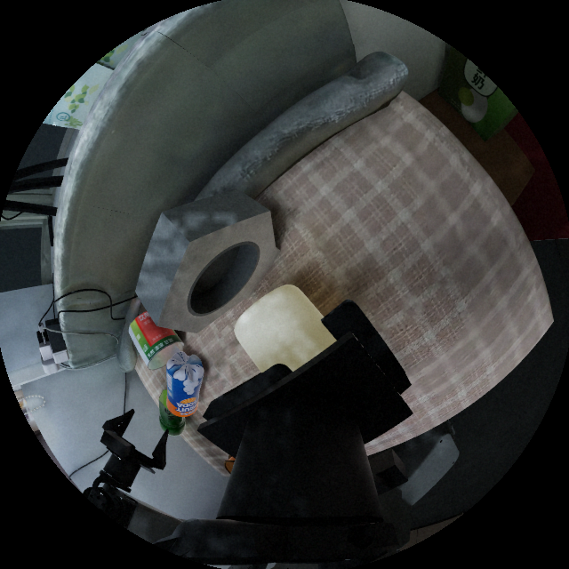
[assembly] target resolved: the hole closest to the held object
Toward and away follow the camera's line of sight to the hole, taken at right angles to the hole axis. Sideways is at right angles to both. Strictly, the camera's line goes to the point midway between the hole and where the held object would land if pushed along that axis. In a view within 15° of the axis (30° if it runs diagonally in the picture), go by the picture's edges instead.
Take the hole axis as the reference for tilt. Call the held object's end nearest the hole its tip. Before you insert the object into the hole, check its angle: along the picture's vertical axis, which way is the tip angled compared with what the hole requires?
Up
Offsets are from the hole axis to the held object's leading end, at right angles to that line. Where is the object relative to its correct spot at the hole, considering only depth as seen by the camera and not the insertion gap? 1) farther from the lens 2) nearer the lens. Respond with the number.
1
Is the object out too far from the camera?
Yes
